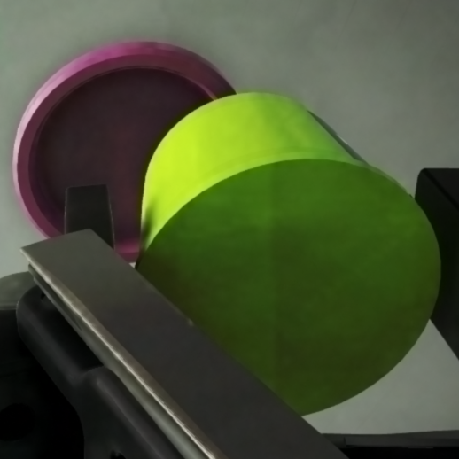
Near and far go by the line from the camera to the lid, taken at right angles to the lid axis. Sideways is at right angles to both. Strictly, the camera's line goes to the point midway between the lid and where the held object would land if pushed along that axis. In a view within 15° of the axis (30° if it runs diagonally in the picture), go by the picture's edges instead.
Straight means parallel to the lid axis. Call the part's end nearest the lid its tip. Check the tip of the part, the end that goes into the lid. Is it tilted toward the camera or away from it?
Away from it
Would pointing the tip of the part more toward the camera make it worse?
No
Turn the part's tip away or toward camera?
toward
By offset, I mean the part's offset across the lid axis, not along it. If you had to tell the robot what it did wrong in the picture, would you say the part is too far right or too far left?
I'd say it's too far right.
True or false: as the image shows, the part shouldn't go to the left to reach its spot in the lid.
False
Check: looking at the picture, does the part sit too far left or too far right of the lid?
Too far right
